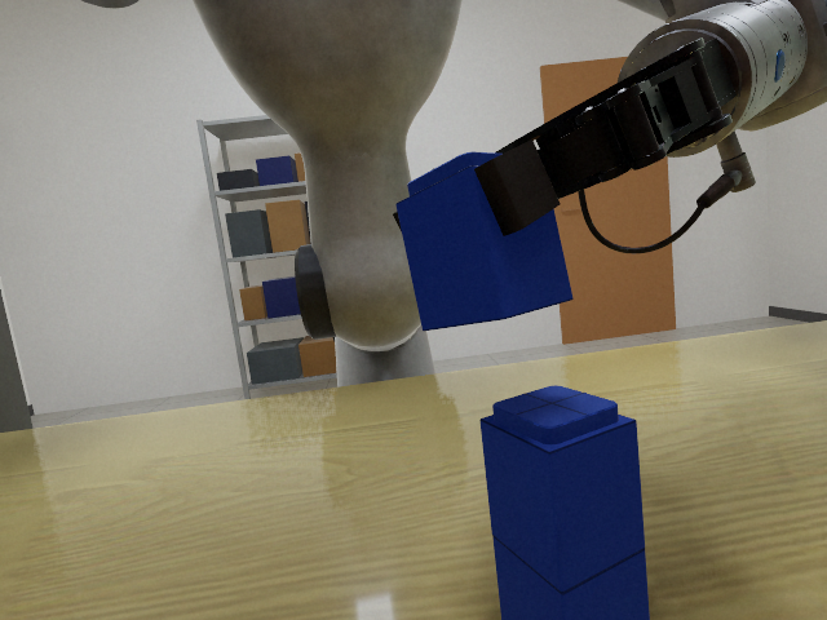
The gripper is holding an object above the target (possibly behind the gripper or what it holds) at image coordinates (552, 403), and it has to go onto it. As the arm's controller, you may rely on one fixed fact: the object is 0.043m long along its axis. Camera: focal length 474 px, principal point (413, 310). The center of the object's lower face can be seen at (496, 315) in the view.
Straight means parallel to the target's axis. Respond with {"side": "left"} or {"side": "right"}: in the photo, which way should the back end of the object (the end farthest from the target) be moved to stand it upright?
{"side": "right"}
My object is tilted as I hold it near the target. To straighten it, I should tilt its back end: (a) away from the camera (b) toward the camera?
b
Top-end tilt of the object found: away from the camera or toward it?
The top end is tilted 6° away from the camera.
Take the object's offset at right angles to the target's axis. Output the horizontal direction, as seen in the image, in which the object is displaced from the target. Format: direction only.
left
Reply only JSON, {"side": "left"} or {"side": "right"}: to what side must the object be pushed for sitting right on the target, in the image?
{"side": "right"}
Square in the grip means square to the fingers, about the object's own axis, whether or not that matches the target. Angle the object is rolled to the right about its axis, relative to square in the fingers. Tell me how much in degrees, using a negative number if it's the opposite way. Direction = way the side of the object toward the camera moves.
6
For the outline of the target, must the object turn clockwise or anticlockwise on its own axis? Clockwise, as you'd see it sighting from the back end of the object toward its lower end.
clockwise
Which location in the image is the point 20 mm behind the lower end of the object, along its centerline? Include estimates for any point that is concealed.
(482, 248)
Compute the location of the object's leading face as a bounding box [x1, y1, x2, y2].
[421, 299, 574, 331]
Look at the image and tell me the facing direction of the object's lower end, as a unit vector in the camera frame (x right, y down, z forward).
[0.21, 0.98, 0.01]
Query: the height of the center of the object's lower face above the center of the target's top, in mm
27
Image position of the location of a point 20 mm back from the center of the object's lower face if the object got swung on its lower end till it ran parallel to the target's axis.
(489, 246)
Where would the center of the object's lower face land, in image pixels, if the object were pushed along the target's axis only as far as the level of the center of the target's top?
(505, 404)
